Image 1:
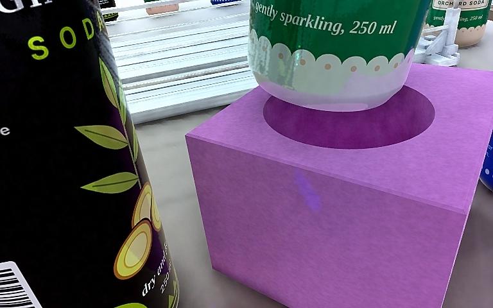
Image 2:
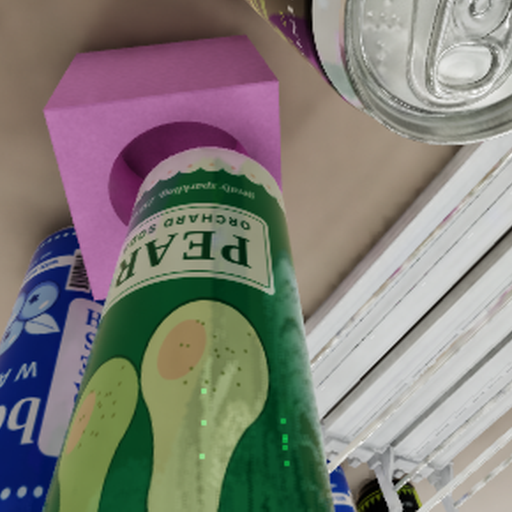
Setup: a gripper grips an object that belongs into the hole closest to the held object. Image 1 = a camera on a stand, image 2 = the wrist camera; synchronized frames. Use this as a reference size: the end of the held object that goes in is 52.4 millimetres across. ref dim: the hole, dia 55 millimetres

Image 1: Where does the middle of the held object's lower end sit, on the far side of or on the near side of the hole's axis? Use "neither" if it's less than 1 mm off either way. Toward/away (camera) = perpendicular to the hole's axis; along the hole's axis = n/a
Far side
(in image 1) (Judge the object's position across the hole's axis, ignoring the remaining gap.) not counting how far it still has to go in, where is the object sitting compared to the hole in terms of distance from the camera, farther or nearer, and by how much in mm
farther, 6 mm
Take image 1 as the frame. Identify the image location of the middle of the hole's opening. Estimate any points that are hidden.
(344, 106)
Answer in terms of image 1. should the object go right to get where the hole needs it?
yes
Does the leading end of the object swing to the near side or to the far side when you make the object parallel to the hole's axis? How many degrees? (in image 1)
Near side, 1.1°
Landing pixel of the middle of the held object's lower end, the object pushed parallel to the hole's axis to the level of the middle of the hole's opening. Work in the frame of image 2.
(209, 188)
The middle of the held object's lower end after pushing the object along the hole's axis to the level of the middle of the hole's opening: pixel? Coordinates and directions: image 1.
(321, 98)
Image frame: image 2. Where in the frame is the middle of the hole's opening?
(183, 186)
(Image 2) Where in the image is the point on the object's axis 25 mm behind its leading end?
(207, 251)
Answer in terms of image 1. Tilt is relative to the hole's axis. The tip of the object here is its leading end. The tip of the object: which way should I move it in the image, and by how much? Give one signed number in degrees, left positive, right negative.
-9.1°
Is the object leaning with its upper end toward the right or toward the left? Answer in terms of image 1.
Its upper end is leaning toward the right.
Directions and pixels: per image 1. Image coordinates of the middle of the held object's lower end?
(321, 80)
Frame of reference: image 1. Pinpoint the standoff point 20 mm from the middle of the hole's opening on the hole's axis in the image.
(347, 47)
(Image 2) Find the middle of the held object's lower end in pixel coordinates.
(210, 199)
